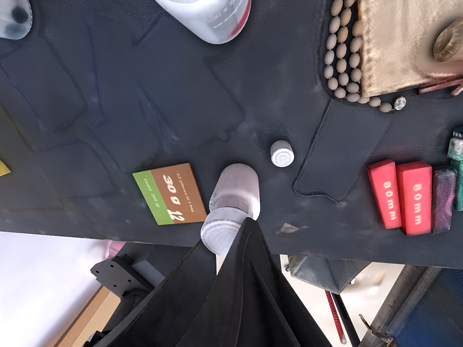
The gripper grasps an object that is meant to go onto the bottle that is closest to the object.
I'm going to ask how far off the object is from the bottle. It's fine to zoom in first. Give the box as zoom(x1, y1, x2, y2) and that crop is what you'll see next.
zoom(180, 180, 280, 280)
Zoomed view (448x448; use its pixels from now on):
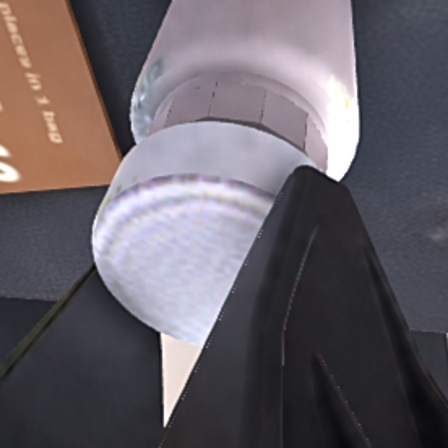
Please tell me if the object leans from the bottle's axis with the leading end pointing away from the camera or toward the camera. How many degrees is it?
1° toward
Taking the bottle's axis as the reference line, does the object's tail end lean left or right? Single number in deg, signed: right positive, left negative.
-2
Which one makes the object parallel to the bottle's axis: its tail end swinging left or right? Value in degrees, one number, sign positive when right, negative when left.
+2
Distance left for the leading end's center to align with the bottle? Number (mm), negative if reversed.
0
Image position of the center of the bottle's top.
(229, 195)
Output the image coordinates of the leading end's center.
(227, 207)
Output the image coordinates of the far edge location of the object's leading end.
(212, 285)
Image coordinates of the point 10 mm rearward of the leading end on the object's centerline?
(215, 254)
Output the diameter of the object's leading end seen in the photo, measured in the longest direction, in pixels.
232
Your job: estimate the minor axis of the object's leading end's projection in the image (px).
166
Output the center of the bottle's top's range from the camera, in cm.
13.8 cm
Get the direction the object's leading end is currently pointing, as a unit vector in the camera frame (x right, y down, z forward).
[0.18, -0.46, 0.87]
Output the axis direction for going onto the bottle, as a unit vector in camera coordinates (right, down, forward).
[0.13, -0.45, 0.88]
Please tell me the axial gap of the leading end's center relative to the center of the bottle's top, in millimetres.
3
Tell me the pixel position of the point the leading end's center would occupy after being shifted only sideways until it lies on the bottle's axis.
(226, 208)
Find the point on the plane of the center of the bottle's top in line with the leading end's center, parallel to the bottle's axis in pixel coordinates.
(230, 194)
